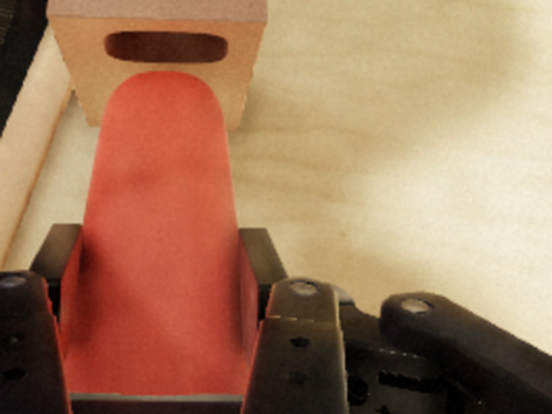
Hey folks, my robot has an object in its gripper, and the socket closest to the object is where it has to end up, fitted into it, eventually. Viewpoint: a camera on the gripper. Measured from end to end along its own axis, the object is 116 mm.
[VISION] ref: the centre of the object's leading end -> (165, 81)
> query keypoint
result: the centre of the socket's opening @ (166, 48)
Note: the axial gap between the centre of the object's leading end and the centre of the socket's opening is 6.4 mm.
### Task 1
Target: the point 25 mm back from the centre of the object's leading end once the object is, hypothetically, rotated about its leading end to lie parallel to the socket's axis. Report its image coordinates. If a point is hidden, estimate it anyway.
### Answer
(161, 164)
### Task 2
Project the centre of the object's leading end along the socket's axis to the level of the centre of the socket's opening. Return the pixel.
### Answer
(165, 61)
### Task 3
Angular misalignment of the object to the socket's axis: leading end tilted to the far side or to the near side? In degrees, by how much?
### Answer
13° to the far side
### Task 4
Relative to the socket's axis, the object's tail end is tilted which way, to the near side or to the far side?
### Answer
Near side
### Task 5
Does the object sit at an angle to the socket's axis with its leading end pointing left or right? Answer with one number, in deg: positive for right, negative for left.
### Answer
0
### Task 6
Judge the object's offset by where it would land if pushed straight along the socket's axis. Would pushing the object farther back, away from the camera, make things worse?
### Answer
Yes
